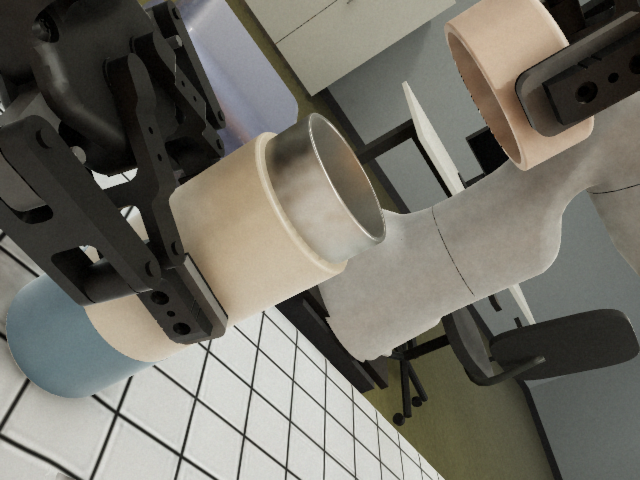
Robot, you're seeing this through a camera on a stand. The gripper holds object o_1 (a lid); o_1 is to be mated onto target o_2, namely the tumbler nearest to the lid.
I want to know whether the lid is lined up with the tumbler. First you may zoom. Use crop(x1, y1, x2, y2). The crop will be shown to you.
crop(200, 0, 580, 380)
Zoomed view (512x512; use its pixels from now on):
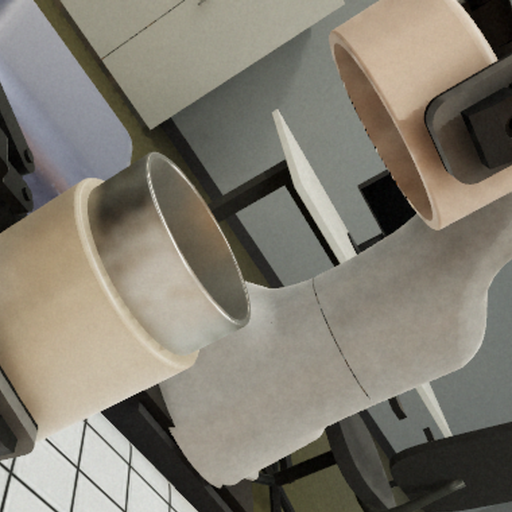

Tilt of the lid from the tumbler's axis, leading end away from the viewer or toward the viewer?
Toward

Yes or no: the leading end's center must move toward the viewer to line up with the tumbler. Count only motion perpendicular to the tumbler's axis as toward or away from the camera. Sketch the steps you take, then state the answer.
Leading end at (382, 134), tumbler at (202, 237)
Gap along the axis ≈ 55.8 mm
Pushed straight on, it lands at (215, 228)
Its miss has a component of 15.1 px away from the viewer
Scale that way ≈ 0.76 px/mm
Offset = 15.1 / 0.76 = 19.9 mm
Answer: Yes

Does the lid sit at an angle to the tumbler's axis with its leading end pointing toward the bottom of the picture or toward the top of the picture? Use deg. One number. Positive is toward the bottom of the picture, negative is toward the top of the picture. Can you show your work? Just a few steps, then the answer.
Leading end at (382, 134)
10 mm back along its center line: (414, 114)
If it were straight, that would be at (415, 115)
The difference has a component of 0.5 px toward the top of the picture
At about 3.56 px/mm, that's 0.5 / 3.56 = 0.1 mm
Its rear end leans asin(0.1 / 10) = 1° that way, so its leading end points toward the bottom of the picture
Answer: 1

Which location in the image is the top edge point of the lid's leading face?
(328, 34)

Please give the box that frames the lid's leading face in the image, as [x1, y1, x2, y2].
[328, 32, 439, 230]

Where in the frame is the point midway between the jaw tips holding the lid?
(402, 117)

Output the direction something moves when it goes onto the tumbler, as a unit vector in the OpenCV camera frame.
[-0.83, 0.44, 0.35]

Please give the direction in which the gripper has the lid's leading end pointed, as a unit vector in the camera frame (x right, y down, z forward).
[-0.84, 0.47, 0.26]

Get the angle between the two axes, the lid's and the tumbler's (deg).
5°
